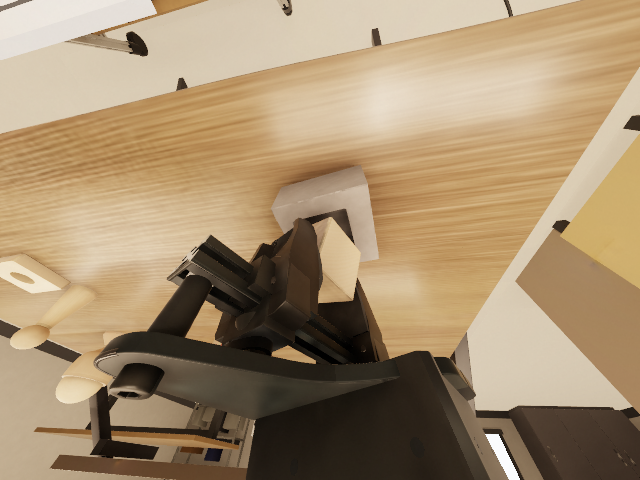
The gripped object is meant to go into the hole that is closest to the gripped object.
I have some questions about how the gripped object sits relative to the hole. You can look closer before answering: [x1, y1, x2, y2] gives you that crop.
[260, 160, 390, 290]
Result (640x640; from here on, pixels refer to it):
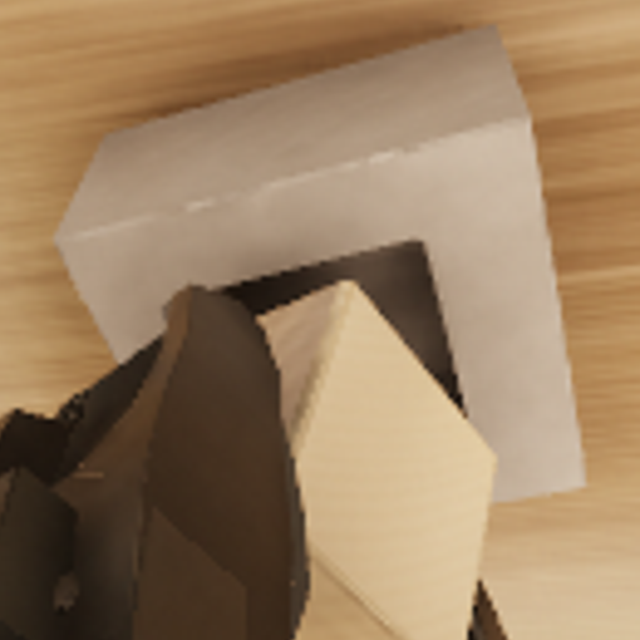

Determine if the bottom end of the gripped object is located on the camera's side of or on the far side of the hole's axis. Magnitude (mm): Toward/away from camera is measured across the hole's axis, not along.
0 mm

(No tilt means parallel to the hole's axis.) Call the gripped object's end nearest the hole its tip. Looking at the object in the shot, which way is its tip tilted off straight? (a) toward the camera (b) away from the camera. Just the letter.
a

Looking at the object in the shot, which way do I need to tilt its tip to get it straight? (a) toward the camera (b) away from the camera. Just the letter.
b

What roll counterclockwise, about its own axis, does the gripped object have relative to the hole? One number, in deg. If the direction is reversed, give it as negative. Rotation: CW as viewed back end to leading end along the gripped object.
+20

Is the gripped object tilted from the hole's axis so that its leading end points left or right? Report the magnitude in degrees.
Right, 13°

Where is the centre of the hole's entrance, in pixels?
(322, 381)

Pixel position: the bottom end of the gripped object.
(324, 407)

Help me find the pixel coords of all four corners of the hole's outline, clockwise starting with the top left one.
(151, 301), (423, 236), (476, 452), (243, 496)

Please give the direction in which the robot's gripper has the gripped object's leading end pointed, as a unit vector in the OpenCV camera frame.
[0.26, -0.73, 0.63]

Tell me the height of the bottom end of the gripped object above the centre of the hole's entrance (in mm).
5 mm

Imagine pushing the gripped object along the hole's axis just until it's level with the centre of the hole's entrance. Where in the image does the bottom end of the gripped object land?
(325, 383)
